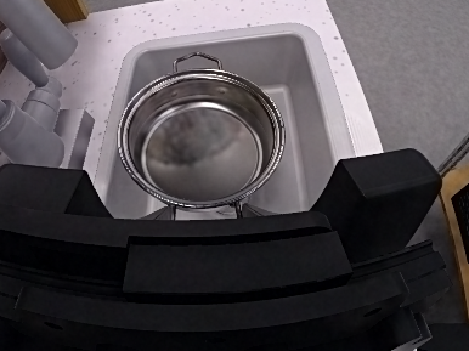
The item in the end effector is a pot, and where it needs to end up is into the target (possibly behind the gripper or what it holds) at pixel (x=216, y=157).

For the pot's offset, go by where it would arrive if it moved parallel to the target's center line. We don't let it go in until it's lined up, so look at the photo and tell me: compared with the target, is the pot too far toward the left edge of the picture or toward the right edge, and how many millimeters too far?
Toward the left edge, 8 mm
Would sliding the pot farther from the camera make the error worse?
Yes
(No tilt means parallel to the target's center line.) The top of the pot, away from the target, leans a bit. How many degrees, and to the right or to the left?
10.5° to the right
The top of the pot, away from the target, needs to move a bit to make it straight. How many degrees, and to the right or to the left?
10.5° to the left
